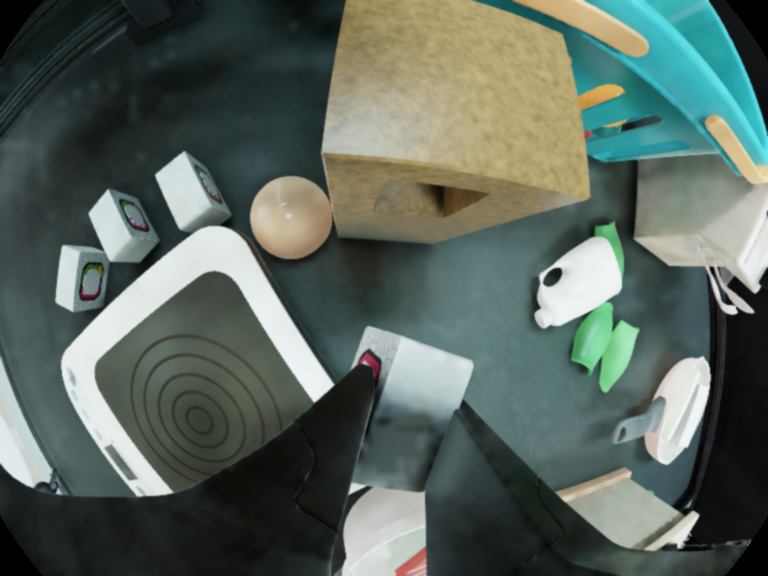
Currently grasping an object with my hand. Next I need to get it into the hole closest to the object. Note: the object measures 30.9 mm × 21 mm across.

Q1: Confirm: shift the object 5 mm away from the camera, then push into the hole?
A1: Not yet. That move goes the wrong way. Swing the object's back end 15 degrees right and 13 degrees away from the camera, pivoting on its leading end. Twist it 9 degrees counterclockwise, as seen from its back end. Shift the object 5 mm towards the camera. Then guide it straight in.
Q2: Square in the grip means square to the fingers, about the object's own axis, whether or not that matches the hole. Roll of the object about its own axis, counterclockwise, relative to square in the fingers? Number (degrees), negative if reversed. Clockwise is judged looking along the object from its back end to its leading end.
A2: -10
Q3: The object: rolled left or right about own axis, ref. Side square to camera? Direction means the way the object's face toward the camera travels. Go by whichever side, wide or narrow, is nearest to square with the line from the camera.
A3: Right
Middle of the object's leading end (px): (415, 341)
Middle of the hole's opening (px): (422, 202)
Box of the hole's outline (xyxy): [371, 179, 493, 218]
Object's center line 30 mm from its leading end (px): (377, 443)
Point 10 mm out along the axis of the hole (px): (420, 242)
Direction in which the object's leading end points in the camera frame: [0.34, -0.93, 0.14]
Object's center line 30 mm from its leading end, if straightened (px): (406, 439)
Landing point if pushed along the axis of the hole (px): (423, 207)
